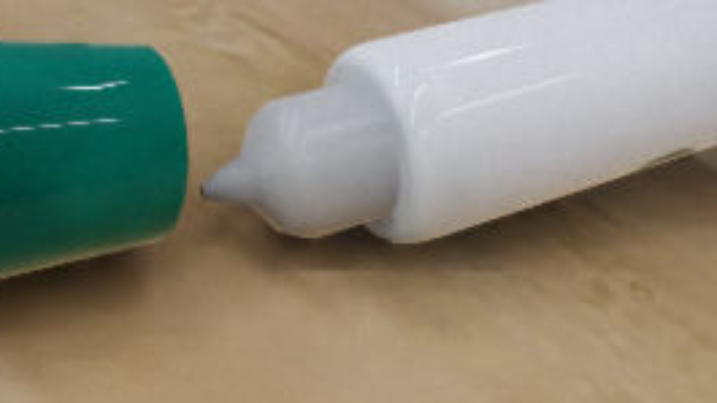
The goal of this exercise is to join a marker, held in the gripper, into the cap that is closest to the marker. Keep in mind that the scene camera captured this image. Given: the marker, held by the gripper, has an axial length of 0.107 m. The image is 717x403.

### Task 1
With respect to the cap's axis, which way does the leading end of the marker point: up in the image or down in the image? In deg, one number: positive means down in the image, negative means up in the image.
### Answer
8
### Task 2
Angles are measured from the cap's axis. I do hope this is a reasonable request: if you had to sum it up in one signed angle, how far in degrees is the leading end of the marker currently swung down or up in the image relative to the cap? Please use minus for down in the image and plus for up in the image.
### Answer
-8°
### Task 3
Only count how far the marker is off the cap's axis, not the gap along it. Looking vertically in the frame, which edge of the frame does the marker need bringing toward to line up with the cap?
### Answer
The top edge
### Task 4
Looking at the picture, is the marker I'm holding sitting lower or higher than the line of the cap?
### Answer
lower
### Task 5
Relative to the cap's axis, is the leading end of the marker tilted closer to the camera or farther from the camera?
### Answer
farther
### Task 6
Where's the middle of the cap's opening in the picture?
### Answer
(150, 140)
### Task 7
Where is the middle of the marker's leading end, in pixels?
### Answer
(202, 193)
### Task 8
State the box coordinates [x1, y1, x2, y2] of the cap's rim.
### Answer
[120, 53, 185, 229]
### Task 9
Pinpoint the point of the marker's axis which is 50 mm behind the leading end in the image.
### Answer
(664, 63)
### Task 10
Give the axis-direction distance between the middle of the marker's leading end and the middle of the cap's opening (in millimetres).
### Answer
4.5 mm
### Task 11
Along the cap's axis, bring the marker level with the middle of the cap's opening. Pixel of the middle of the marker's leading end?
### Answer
(150, 200)
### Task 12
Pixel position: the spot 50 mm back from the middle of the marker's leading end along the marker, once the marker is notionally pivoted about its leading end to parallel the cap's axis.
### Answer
(634, 133)
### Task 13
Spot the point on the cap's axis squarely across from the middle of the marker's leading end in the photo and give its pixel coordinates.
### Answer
(202, 135)
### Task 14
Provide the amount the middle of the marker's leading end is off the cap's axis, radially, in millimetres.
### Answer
4.7 mm
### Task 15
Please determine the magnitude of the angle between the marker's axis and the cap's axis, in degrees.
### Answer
10 degrees
